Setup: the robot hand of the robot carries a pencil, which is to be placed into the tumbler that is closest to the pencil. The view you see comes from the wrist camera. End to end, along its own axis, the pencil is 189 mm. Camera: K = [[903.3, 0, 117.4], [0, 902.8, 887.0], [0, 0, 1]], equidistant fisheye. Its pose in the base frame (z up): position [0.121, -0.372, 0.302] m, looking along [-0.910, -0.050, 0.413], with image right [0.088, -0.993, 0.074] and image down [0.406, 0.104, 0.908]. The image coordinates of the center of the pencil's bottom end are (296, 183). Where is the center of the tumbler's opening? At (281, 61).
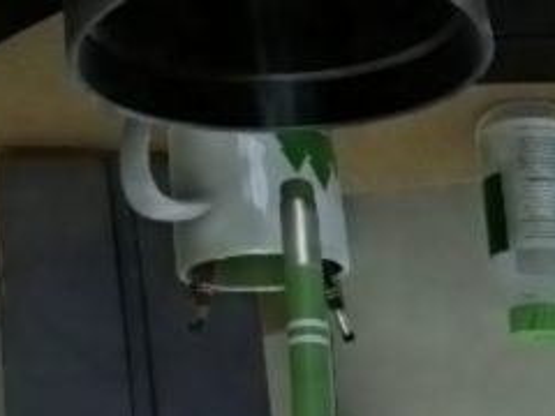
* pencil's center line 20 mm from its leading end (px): (303, 276)
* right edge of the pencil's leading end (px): (313, 182)
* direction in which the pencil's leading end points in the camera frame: [-0.03, -0.96, -0.27]
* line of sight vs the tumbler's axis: 62.7°
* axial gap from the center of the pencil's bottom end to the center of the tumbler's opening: 28.0 mm
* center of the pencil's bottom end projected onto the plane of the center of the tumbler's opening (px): (281, 58)
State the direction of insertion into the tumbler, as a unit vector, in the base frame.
[0.00, 0.00, -1.00]
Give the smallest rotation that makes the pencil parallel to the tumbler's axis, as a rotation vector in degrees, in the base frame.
[3, -8, 0]
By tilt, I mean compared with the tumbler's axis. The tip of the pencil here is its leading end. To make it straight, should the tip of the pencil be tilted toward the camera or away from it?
The tip should be tilted 9.0° toward the camera.
